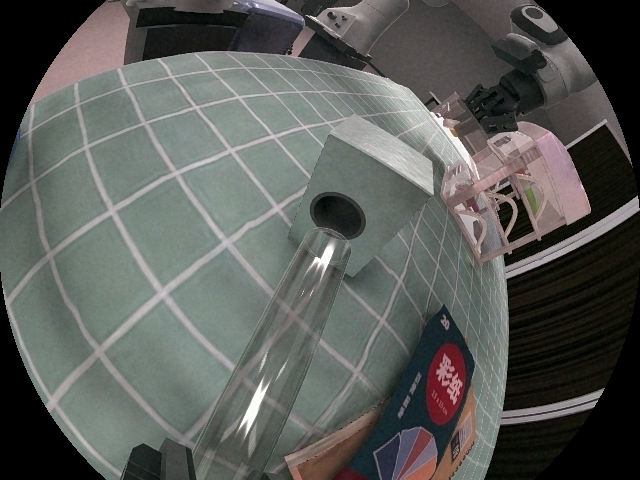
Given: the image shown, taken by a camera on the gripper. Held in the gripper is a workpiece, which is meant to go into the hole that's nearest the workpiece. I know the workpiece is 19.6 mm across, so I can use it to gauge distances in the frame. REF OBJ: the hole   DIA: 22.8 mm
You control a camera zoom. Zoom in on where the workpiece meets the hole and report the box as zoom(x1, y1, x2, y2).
zoom(220, 140, 510, 430)
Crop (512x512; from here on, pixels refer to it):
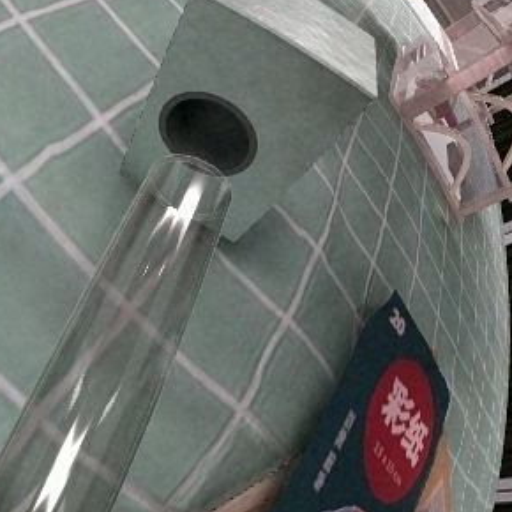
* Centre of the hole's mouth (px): (206, 136)
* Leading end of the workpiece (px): (190, 187)
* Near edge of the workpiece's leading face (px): (206, 160)
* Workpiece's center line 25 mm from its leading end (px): (147, 283)
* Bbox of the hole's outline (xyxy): [165, 98, 249, 170]
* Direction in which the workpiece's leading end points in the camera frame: [0.33, -0.69, 0.65]
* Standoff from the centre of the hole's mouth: 18.5 mm
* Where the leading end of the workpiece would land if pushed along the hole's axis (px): (217, 136)
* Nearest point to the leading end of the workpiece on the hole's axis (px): (177, 186)
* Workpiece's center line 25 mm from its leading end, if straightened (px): (139, 280)
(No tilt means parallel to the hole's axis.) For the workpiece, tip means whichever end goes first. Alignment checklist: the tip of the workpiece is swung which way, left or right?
left
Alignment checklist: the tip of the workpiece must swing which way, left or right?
right
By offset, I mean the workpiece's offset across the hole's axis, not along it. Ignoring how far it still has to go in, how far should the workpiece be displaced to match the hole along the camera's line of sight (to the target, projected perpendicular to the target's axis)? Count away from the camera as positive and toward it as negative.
+1.9 mm
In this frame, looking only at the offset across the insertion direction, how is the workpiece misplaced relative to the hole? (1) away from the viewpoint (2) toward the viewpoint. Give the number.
2
